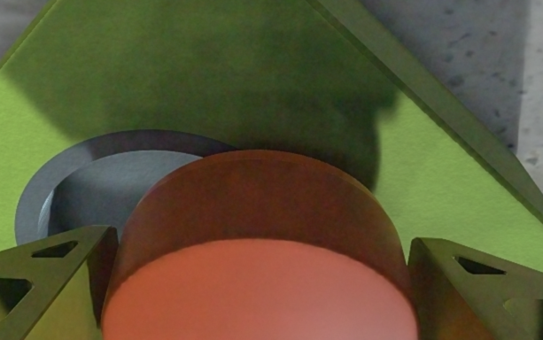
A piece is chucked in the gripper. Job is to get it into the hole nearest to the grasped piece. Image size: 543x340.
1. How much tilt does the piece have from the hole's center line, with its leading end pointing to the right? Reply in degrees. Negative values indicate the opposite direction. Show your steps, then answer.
Leading end at x=259, y=252
10 mm back along its center line: x=258, y=300
If it were straight, that would be at x=259, y=299
The difference has a component of 0.5 px to the left
At about 5.83 px/mm, that's 0.5 / 5.83 = 0.1 mm
Its rear end leans asin(0.1 / 10) = 1° that way, so its leading end points to the right
Answer: 1

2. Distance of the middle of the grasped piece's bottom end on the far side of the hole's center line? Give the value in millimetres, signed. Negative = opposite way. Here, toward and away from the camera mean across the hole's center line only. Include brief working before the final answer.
Leading end at x=259, y=252, hole at x=165, y=252
Gap along the axis ≈ 4.8 mm
Pushed straight in, it lands at x=258, y=232
Its miss has a component of 28.0 px nearer to the camera
Scale that way ≈ 3.55 px/mm
Offset = 28.0 / 3.55 = 7.9 mm
Answer: -7.9

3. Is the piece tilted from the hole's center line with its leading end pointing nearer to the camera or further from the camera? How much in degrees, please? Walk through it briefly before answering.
Leading end at x=259, y=252
10 mm back along its center line: x=258, y=300
If it were straight, that would be at x=259, y=299
The difference has a component of 1.0 px further from the camera
At about 3.89 px/mm, that's 1.0 / 3.89 = 0.3 mm
Its rear end leans asin(0.3 / 10) = 2° that way, so its leading end points nearer to the camera
Answer: nearer, 2°
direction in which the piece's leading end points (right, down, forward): [0.05, -0.49, 0.87]
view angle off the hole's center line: 50°
